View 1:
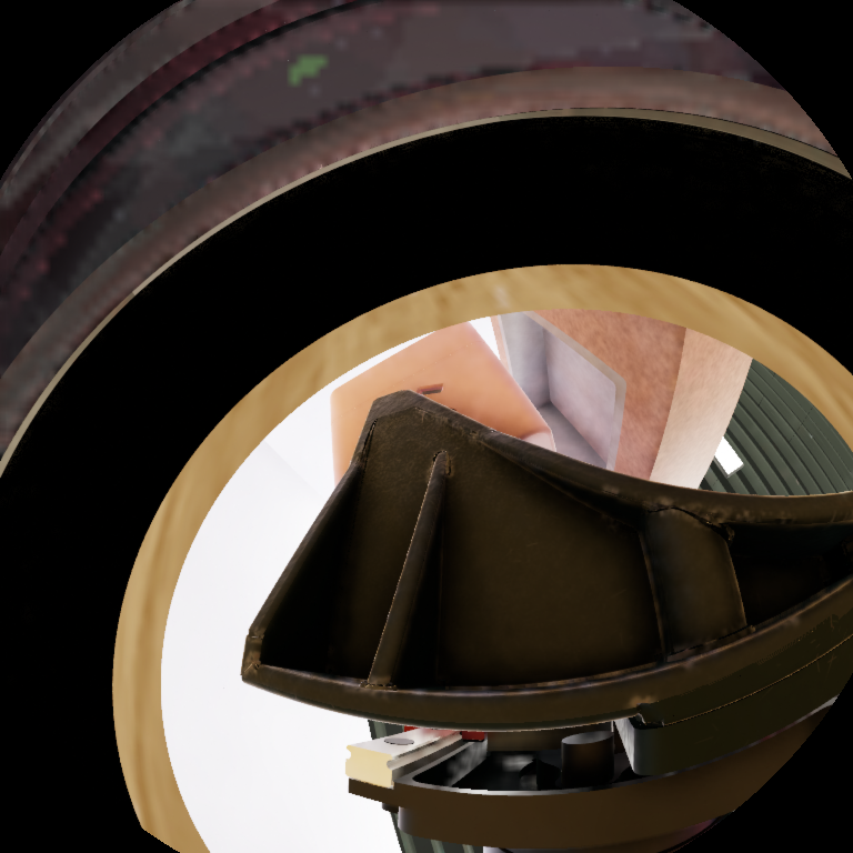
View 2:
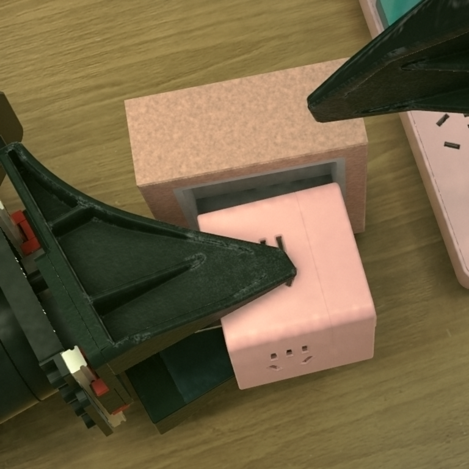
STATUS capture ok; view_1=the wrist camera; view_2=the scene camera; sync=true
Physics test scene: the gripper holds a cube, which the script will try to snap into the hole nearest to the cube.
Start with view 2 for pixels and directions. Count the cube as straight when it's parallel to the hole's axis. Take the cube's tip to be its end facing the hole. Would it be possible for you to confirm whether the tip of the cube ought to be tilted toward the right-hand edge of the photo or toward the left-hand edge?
It ought to be tilted toward the right-hand edge.

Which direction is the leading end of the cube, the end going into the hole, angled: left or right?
left

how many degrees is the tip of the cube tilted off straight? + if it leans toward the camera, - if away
-8°

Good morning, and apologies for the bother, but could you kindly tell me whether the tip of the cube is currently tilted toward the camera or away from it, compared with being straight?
Away

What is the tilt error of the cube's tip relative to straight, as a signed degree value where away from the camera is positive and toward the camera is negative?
+8°

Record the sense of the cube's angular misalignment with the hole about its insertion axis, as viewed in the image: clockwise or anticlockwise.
clockwise

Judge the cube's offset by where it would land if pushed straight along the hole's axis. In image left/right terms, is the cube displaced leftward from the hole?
No
